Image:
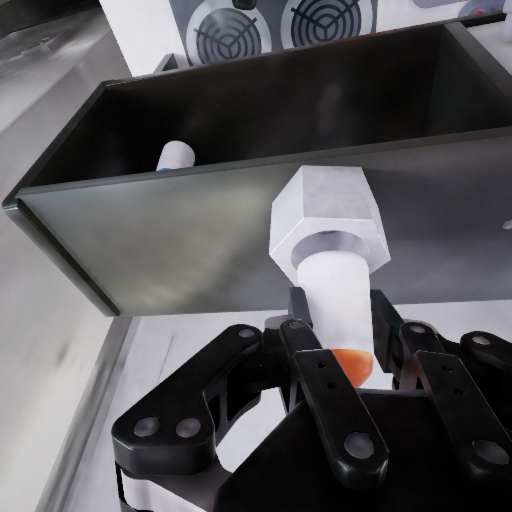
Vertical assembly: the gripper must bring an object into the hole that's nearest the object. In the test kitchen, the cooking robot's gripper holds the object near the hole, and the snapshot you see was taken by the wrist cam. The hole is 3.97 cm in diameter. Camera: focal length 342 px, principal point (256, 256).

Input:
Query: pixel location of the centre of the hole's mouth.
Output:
(329, 257)

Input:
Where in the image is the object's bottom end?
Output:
(331, 264)

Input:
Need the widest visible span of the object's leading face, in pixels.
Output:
67

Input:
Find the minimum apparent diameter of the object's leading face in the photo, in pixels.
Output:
29

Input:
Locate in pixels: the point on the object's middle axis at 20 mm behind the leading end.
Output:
(334, 301)

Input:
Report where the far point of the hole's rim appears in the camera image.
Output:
(331, 280)

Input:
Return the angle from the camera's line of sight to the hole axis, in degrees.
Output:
50

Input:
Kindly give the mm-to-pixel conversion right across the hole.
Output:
2.0

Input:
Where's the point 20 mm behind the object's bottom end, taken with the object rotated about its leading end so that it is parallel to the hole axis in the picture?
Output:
(334, 297)

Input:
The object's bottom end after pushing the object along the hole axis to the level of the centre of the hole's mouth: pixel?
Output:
(330, 258)

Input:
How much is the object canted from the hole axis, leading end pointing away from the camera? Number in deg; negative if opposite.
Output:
-13

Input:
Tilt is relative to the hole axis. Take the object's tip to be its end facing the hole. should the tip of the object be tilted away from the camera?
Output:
yes

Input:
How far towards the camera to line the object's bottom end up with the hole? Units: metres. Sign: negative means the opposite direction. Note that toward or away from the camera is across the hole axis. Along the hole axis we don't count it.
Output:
0.000
